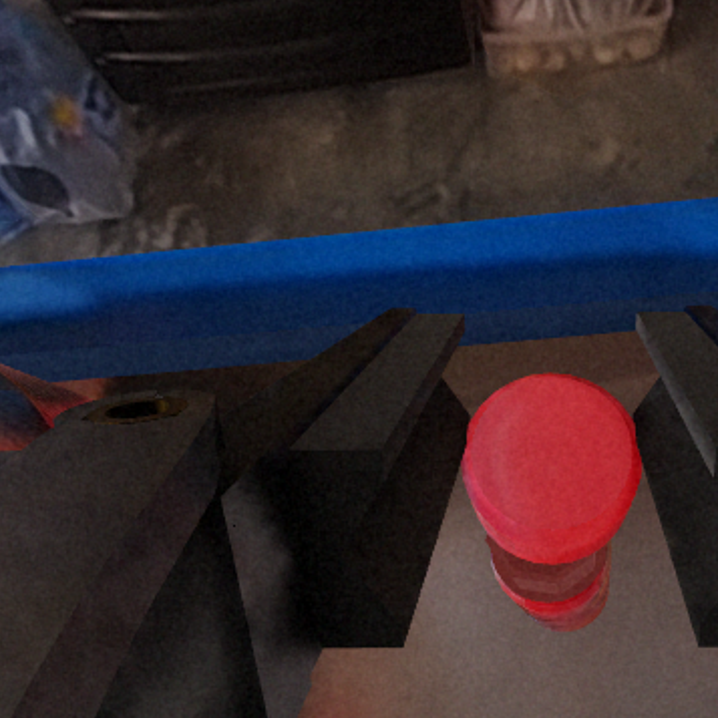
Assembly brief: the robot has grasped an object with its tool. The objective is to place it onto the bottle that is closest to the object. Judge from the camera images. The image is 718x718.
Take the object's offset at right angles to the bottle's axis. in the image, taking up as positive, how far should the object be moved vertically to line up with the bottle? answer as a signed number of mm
-3.7 mm
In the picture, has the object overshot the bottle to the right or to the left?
It has overshot to the right.
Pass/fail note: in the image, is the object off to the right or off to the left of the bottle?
Off to the right
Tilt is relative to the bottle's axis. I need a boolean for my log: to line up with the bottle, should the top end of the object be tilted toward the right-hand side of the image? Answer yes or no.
no
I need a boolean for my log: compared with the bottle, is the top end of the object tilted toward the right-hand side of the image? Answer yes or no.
yes
